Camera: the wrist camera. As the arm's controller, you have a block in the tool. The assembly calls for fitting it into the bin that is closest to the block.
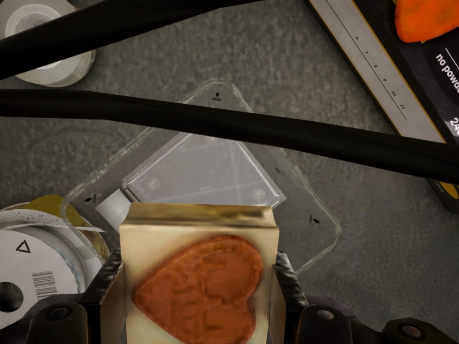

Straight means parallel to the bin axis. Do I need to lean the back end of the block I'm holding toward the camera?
Yes.

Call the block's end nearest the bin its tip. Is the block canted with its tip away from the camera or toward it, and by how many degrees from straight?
Tip toward the camera, 12°

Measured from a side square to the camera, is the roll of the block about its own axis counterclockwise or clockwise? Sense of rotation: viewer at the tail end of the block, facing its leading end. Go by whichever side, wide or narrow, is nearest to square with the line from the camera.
Counterclockwise

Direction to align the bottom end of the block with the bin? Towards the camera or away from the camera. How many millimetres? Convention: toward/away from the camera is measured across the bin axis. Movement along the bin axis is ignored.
Towards, 6.7 mm

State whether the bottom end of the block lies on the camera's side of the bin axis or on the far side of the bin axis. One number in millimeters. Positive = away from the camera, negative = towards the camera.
+6.7

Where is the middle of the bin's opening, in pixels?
(205, 223)

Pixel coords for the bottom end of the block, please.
(200, 262)

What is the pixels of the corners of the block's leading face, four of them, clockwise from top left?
(131, 201), (271, 205), (259, 314), (137, 312)

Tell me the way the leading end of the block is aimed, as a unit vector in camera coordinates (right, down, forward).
[-0.04, -0.36, 0.93]

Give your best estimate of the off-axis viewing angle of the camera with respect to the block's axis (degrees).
36°

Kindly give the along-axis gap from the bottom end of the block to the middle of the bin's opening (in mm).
29.6 mm

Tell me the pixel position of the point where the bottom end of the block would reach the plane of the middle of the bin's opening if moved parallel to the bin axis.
(202, 236)

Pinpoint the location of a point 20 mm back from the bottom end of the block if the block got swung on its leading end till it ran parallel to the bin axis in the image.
(199, 287)
